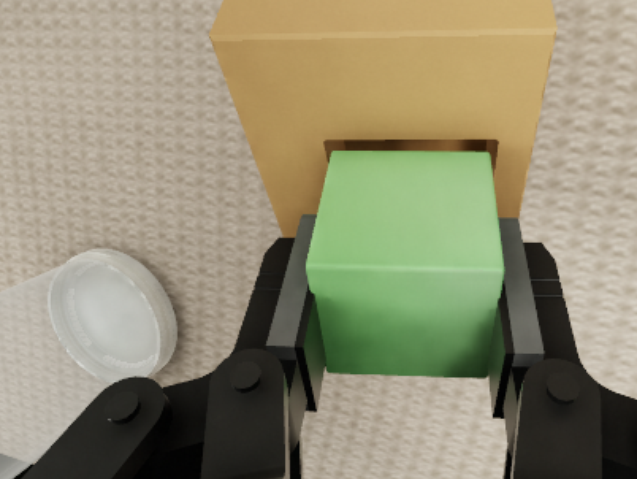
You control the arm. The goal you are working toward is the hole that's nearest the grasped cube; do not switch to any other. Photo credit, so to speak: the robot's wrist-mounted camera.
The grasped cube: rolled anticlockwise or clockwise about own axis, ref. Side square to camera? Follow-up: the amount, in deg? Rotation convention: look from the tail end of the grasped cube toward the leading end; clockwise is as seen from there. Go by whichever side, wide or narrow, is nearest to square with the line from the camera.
Anticlockwise, 2°
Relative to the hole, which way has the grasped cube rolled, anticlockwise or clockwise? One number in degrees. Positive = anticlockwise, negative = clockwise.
-1
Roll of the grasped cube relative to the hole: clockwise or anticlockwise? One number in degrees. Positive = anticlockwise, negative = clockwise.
-1
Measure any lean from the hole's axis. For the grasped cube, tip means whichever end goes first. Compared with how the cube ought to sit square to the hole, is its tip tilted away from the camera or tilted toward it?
Away from the camera
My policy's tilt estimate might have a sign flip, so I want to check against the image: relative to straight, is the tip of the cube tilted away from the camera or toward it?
The tip is tilted away from the camera.
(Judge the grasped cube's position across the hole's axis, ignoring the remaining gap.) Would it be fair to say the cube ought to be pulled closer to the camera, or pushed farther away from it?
pushed
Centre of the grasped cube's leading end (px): (410, 208)
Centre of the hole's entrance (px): (412, 195)
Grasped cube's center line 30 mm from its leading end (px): (406, 305)
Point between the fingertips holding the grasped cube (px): (408, 262)
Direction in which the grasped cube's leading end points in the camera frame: [0.06, -0.67, 0.74]
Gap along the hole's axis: 7.6 mm
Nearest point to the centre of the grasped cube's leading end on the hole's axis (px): (411, 218)
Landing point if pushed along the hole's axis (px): (411, 185)
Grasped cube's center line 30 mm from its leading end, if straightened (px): (406, 318)
